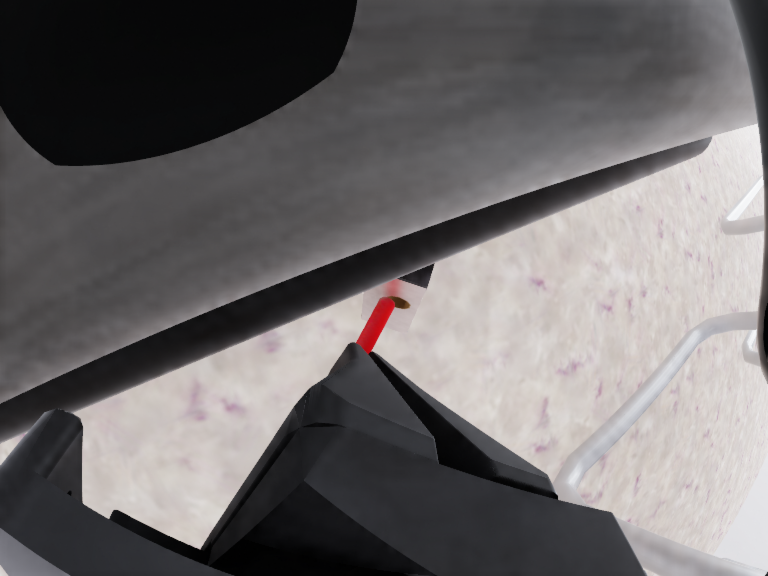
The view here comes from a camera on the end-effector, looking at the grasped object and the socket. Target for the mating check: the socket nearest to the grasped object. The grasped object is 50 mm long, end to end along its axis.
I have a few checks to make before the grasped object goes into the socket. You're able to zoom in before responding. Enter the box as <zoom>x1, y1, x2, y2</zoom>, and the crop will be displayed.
<zoom>330, 240, 430, 340</zoom>
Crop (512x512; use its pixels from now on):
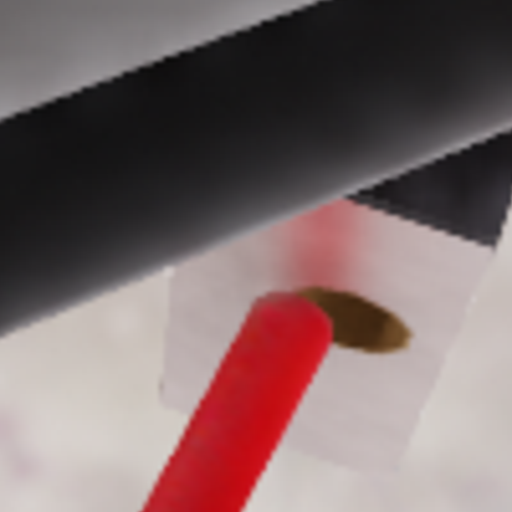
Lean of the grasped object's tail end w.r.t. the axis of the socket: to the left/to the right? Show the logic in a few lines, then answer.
Leading end at [304, 301]
10 mm back along its center line: [238, 424]
If it were straight, that would be at [260, 427]
The difference has a component of 21.8 px to the left
At about 14.64 px/mm, that's 21.8 / 14.64 = 1.5 mm
Its tail end leans asin(1.5 / 10) = 9° that way, so its leading end points to the right
Answer: Left
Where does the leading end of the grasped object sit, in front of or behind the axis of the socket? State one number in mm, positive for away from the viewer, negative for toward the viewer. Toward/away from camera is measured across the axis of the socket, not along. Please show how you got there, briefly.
Leading end at [304, 301], socket at [348, 321]
Gap along the axis ≈ 1.1 mm
Pushed straight in, it lands at [309, 288]
Its miss has a component of 18.8 px toward the viewer
Scale that way ≈ 5.91 px/mm
Offset = 18.8 / 5.91 = 3.2 mm
Answer: -3.2
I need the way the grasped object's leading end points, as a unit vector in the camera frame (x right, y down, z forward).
[0.46, -0.84, 0.31]
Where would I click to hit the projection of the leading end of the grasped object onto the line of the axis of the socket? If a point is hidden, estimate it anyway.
[343, 334]
